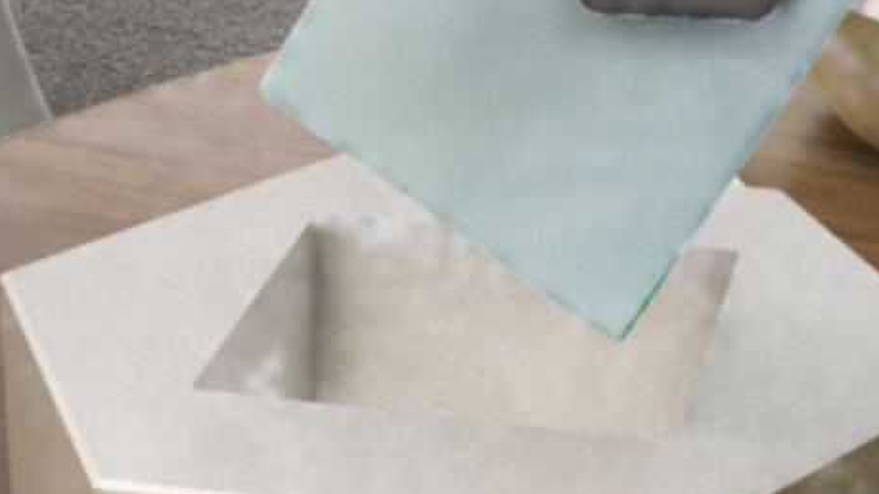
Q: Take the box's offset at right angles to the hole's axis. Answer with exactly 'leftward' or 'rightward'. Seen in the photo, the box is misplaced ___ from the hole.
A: leftward
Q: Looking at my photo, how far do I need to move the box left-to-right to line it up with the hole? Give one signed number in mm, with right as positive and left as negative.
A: +1.1 mm
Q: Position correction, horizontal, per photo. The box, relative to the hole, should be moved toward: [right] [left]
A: Right
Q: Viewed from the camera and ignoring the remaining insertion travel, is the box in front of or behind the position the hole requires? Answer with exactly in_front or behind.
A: behind
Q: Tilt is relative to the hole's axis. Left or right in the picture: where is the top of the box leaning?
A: Right
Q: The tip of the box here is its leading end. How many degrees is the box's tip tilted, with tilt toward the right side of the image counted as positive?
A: -31°
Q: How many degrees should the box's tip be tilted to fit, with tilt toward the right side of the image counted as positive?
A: 31°
